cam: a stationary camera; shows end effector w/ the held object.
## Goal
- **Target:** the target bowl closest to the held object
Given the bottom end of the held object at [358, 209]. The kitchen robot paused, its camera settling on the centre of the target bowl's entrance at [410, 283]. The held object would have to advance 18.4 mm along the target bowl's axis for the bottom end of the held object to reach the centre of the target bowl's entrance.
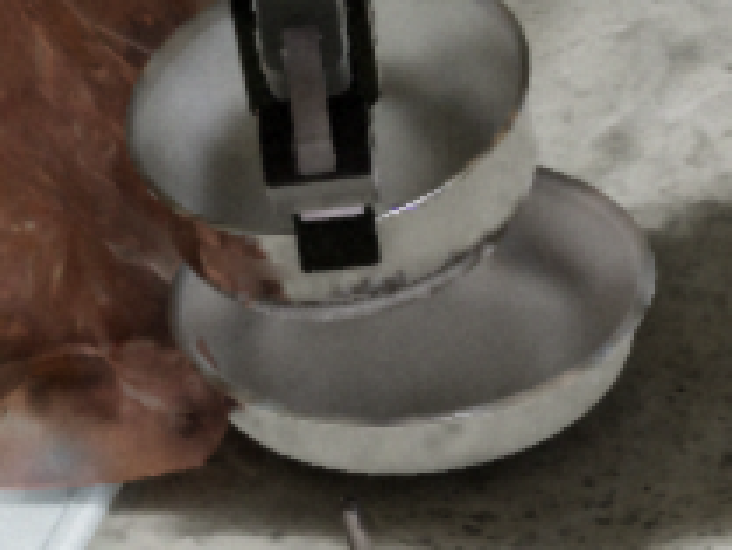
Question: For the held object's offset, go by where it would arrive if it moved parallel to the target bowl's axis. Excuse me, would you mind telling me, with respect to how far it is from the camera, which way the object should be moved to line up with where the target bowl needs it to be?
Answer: Nearer the camera
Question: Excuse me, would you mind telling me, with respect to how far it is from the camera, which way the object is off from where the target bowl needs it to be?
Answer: Too far from the camera
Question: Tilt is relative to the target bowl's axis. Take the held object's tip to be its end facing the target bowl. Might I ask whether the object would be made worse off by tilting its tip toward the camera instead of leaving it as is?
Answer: No
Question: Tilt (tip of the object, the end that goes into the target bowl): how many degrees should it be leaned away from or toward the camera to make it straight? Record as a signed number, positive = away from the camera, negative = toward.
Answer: -8°
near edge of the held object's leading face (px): [373, 318]
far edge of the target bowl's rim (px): [396, 160]
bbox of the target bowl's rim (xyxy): [178, 158, 642, 414]
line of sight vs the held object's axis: 50 degrees
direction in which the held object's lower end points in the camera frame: [0.17, 0.70, 0.69]
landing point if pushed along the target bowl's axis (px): [365, 265]
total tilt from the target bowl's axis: 11 degrees
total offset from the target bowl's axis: 16 mm
